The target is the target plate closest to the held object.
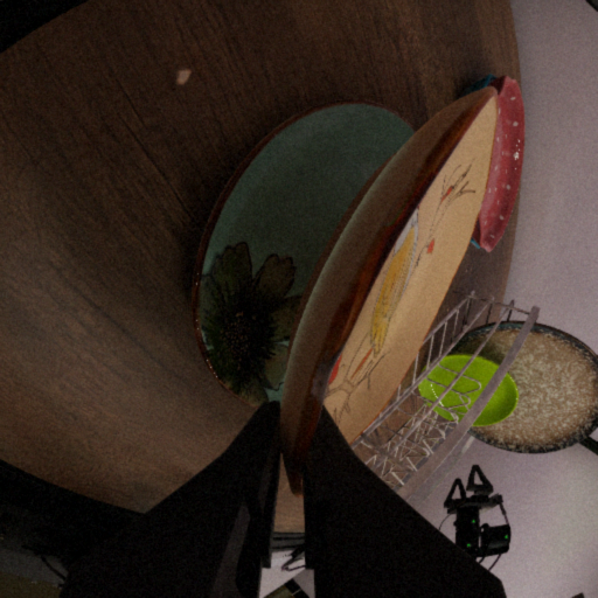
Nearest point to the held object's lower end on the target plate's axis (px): (396, 296)
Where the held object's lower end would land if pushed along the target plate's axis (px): (335, 262)
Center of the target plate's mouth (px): (355, 275)
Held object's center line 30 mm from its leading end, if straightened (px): (430, 310)
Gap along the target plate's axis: 31.4 mm
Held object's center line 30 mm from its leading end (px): (433, 312)
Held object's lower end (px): (379, 284)
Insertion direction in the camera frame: [-0.61, -0.40, 0.68]
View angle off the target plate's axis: 54.0 degrees
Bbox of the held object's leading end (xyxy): [285, 143, 435, 404]
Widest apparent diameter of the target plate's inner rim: 311 px
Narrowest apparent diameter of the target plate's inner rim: 209 px

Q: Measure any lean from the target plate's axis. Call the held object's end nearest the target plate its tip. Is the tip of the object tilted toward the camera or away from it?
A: toward

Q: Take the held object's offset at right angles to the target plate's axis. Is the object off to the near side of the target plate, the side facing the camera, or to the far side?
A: near

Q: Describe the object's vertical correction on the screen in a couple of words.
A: Move it down

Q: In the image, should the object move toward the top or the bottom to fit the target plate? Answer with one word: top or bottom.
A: bottom
